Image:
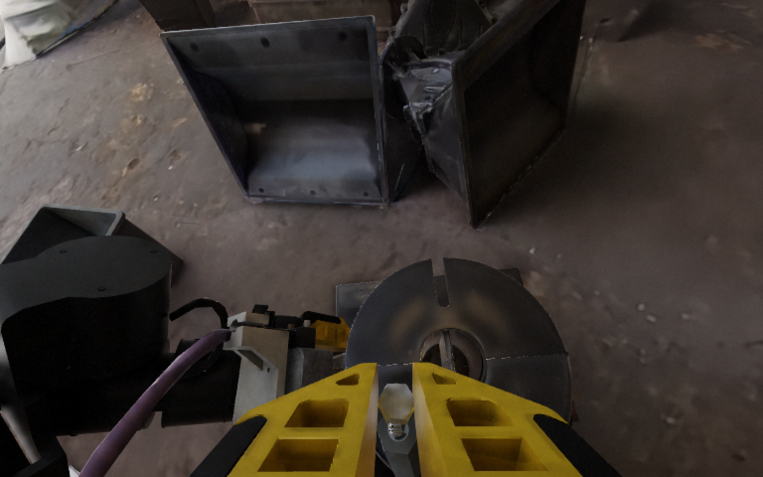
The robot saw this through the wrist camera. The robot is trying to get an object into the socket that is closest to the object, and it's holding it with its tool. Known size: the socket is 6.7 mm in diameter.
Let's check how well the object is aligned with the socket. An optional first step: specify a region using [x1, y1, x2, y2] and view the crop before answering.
[340, 370, 440, 470]
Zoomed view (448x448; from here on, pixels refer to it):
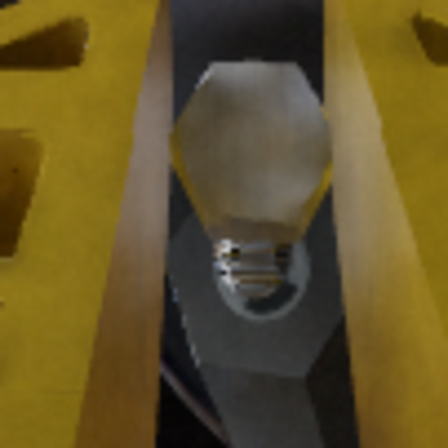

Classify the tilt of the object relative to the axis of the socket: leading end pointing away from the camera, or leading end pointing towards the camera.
away

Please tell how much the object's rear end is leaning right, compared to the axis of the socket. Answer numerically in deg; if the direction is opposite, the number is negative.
6

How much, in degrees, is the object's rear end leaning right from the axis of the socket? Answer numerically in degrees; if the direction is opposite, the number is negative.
6

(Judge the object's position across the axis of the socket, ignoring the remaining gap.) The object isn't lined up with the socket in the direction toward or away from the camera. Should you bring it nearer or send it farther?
Farther

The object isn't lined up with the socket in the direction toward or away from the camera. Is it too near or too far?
Too near
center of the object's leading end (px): [253, 257]
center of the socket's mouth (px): [261, 266]
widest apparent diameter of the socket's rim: 93 px
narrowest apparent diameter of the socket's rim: 82 px
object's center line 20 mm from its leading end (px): [254, 160]
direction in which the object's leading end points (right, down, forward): [0.03, 0.74, 0.67]
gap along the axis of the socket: 8 mm
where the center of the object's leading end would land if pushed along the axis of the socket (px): [264, 293]
